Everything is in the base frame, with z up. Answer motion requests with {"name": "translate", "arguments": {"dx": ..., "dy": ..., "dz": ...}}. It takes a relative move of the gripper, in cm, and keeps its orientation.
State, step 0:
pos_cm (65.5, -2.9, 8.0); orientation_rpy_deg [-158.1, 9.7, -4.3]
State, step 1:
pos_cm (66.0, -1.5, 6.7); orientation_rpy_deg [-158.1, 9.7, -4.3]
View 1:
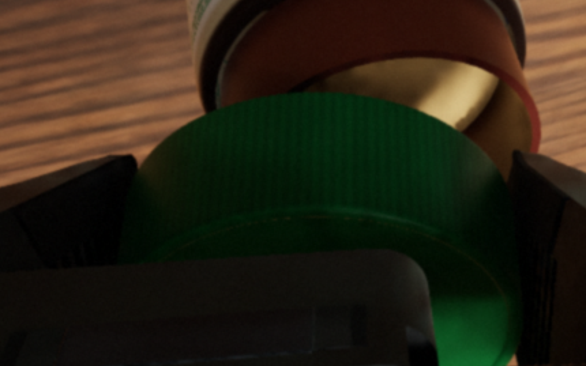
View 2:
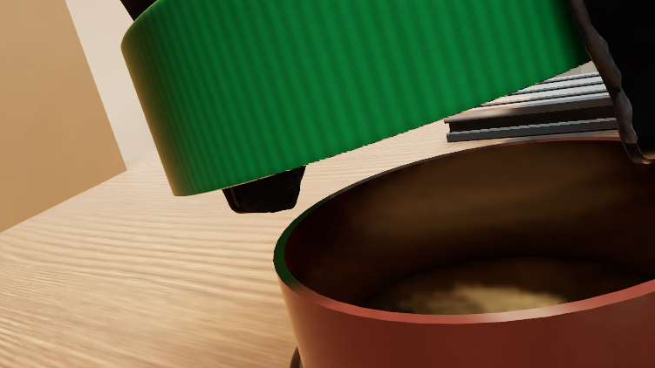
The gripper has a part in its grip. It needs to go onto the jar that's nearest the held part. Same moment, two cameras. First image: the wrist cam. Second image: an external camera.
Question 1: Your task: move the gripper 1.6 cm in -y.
{"name": "translate", "arguments": {"dx": 0.0, "dy": -1.6, "dz": 0.0}}

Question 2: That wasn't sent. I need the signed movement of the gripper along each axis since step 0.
(0.5, 1.4, -1.3)

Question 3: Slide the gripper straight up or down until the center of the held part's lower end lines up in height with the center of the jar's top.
{"name": "translate", "arguments": {"dx": 0.0, "dy": 0.0, "dz": -1.4}}
